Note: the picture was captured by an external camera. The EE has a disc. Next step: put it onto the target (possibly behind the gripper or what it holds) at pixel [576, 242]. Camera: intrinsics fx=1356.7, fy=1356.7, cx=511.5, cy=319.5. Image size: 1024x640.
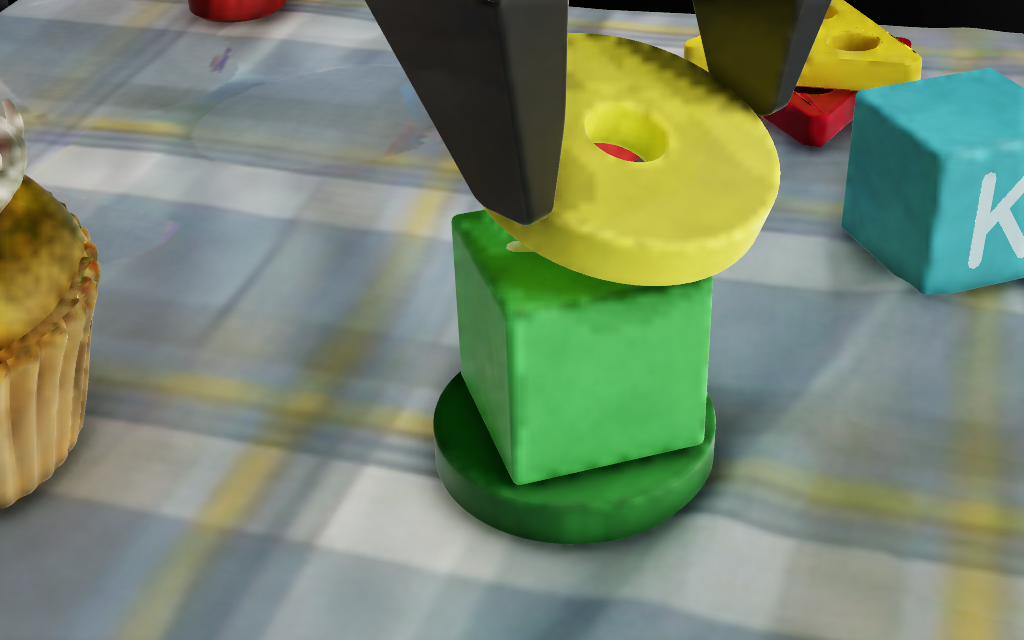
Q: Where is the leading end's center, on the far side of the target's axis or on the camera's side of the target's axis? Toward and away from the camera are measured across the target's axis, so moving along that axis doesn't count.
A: far side
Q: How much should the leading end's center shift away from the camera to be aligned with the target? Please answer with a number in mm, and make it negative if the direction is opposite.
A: -2.2
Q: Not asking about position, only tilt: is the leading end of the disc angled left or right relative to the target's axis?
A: left
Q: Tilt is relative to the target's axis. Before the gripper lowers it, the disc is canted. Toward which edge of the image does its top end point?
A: Right
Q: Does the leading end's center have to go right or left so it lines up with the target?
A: left
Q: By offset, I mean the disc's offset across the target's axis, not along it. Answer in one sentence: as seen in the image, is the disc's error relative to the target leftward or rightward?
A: Its error is rightward.
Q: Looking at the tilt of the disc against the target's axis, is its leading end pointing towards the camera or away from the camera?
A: away
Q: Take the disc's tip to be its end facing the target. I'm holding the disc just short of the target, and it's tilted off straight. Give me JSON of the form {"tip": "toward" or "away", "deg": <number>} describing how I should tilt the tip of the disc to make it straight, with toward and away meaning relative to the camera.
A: {"tip": "toward", "deg": 13.6}
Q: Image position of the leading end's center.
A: (612, 173)
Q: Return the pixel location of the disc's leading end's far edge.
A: (619, 80)
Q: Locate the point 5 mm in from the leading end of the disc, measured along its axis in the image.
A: (622, 146)
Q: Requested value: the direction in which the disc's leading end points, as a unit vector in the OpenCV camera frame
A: [-0.22, 0.66, 0.72]
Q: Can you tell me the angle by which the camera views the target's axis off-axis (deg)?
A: 60.0°
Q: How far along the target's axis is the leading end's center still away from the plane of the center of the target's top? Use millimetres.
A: 9.9 mm
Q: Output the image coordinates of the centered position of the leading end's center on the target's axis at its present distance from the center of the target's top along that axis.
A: (576, 180)
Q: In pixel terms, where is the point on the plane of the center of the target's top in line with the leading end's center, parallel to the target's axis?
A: (611, 234)
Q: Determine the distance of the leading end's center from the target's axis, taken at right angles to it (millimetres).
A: 5.5 mm
